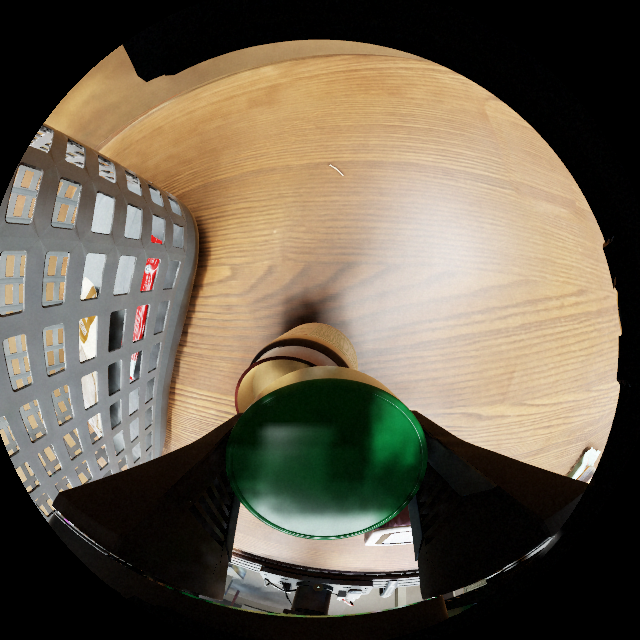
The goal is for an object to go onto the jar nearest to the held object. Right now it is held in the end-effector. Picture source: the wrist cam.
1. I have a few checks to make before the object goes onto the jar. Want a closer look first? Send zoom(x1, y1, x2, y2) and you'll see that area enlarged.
zoom(180, 190, 560, 570)
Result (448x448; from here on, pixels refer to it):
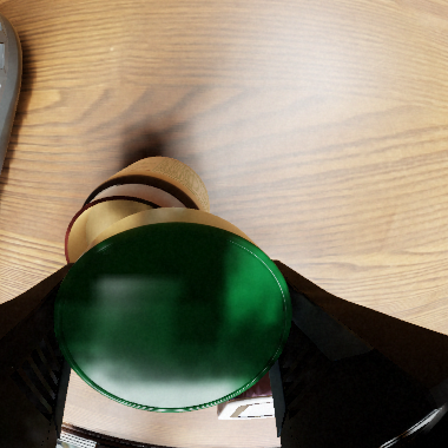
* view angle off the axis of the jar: 35 deg
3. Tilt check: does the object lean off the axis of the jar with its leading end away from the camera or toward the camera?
away
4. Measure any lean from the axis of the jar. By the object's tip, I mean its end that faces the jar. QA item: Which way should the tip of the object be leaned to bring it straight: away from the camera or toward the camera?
The tip should be leaned 13° toward the camera.
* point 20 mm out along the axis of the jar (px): (112, 290)
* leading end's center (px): (172, 305)
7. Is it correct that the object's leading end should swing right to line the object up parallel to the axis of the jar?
yes
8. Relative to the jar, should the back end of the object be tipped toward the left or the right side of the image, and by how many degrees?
Toward the left side, 5 degrees
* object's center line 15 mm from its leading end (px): (173, 329)
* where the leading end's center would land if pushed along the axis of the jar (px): (179, 270)
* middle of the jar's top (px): (128, 263)
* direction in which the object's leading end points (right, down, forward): [-0.01, 0.04, 1.00]
